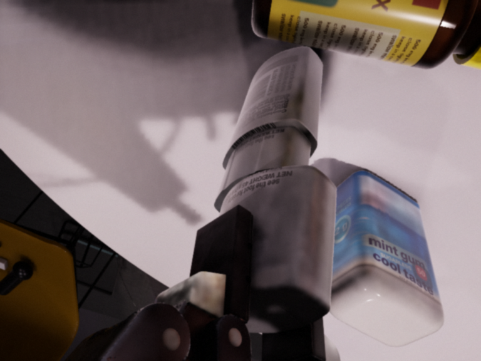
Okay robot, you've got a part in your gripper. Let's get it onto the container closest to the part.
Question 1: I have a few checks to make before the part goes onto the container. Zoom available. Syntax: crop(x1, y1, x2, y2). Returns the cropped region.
crop(190, 70, 470, 350)
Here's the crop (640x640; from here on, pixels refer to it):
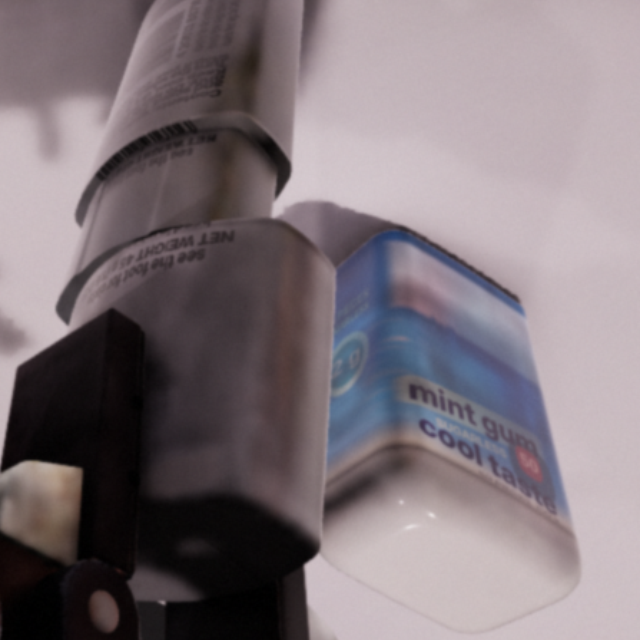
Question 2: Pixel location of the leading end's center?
(197, 292)
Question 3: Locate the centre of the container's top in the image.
(155, 295)
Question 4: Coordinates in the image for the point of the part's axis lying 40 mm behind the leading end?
(161, 517)
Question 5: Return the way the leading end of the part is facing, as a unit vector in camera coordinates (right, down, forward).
[0.18, -0.76, 0.63]
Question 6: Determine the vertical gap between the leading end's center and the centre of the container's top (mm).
5.4 mm
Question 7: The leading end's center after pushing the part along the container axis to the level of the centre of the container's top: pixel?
(201, 270)
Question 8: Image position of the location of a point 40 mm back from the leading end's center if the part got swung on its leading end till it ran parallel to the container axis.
(161, 501)
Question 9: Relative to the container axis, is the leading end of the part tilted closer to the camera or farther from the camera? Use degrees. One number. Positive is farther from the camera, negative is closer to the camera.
-7
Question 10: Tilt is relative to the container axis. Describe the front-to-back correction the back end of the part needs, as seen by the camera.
Leaning toward the camera
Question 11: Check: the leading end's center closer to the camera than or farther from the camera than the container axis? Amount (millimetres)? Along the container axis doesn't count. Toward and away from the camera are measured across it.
Closer, 8.2 mm
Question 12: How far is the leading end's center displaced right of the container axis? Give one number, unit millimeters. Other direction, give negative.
7.0
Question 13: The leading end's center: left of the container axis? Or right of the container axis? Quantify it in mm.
Right, 7.0 mm
